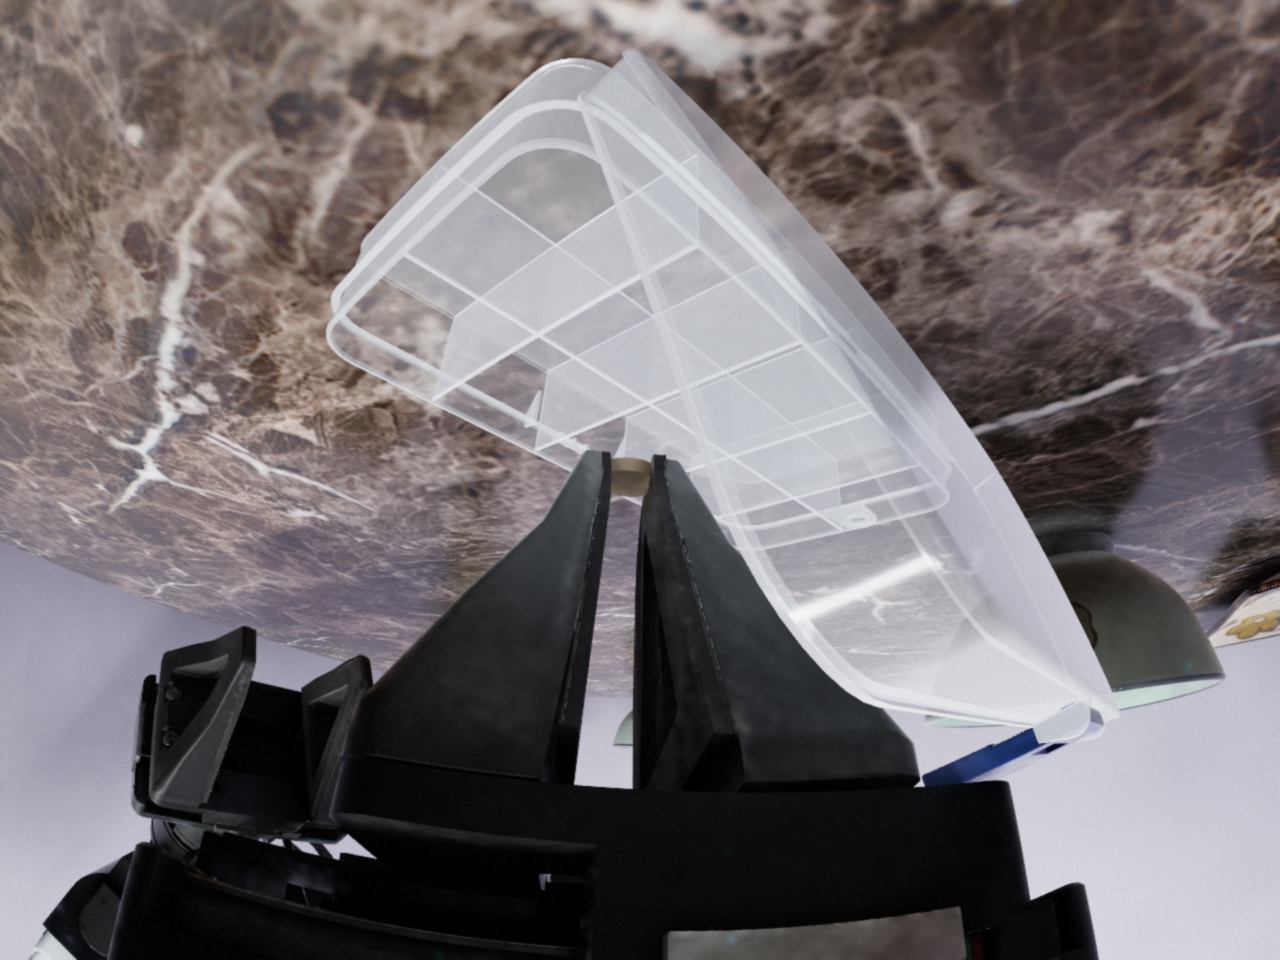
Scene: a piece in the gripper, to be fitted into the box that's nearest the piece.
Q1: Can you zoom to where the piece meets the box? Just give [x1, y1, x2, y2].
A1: [460, 320, 800, 660]
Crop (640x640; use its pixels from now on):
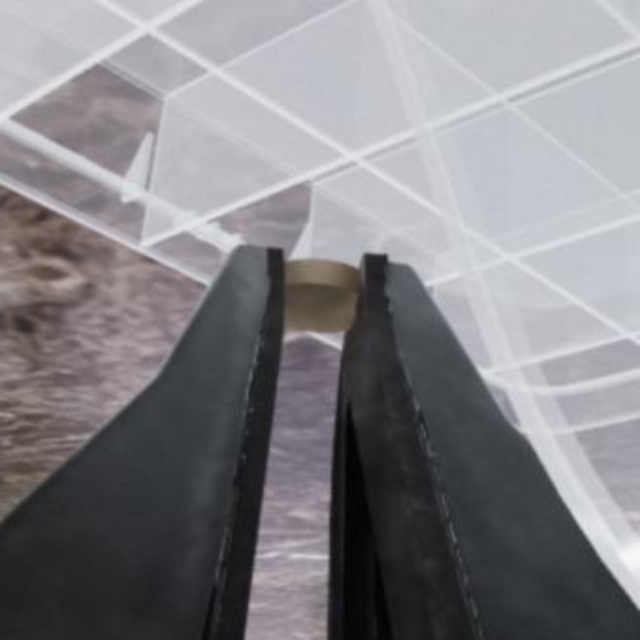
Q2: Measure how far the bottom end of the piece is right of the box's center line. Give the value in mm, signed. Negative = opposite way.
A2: -0.3
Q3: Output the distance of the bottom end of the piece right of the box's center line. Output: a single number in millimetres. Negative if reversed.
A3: -0.3
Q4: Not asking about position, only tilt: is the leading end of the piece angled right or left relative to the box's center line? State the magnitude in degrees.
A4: 0 deg
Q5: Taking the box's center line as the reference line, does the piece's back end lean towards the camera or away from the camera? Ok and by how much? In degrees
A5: Towards, 1 deg
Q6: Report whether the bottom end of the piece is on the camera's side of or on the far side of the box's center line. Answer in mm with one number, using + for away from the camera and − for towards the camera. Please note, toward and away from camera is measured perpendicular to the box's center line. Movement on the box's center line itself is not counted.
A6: 0.1
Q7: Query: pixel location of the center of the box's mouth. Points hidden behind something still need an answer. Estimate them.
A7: (322, 252)
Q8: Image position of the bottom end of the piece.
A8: (318, 272)
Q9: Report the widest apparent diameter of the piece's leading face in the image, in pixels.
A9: 112 px
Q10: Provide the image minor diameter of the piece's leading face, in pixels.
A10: 50 px
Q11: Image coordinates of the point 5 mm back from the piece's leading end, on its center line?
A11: (315, 315)
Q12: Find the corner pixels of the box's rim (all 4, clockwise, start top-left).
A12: (145, 247), (353, 160), (505, 258), (299, 323)
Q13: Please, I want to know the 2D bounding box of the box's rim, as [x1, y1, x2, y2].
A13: [145, 160, 505, 323]
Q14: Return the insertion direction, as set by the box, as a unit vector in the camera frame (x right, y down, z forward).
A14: [0.06, -0.91, 0.42]
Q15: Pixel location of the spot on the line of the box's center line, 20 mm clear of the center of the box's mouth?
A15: (309, 431)
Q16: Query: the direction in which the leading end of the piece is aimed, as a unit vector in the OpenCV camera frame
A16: [0.06, -0.90, 0.43]
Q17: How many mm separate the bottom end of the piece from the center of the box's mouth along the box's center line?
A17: 2.3 mm
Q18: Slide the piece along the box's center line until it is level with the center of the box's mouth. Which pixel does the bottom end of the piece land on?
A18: (320, 252)
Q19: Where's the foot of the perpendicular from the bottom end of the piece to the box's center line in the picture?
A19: (321, 271)
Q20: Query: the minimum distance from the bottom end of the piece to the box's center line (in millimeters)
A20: 0.3 mm
